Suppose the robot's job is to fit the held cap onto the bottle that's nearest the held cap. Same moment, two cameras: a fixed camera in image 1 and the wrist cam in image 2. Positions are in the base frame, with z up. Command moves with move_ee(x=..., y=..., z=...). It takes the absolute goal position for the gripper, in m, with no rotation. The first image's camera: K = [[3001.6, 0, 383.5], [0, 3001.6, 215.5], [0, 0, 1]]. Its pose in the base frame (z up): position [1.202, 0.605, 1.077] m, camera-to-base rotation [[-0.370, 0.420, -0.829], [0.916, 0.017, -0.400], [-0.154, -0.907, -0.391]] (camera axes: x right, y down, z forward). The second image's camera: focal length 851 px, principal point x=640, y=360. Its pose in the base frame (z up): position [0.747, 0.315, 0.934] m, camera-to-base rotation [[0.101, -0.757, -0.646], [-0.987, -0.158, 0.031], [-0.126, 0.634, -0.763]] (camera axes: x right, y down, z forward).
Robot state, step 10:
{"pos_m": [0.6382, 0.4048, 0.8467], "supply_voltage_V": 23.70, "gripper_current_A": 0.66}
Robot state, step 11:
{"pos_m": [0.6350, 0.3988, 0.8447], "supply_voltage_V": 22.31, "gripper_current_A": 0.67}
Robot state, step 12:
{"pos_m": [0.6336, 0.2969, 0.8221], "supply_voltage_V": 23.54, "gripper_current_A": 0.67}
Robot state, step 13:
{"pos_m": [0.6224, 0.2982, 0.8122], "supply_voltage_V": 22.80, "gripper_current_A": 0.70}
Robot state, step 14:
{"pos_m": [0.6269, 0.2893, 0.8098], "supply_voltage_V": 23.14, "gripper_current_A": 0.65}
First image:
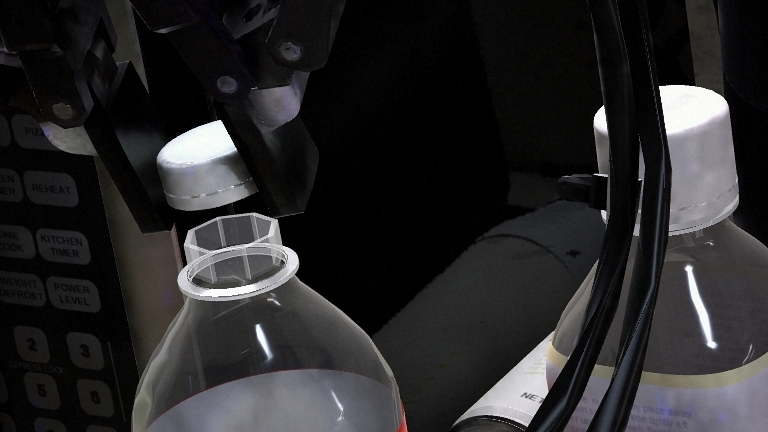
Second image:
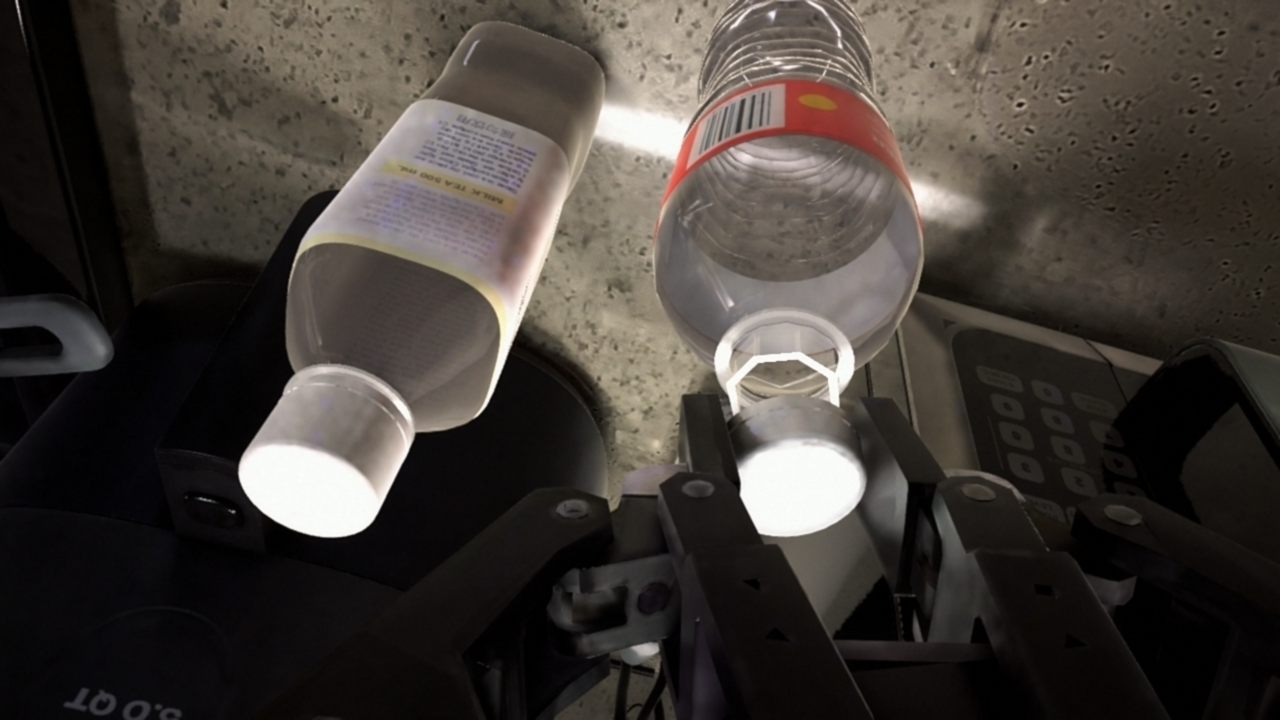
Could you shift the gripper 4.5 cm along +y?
move_ee(x=0.6269, y=0.3343, z=0.8098)
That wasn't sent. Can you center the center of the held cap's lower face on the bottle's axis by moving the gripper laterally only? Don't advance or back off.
move_ee(x=0.6309, y=0.2904, z=0.8098)
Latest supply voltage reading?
23.14 V
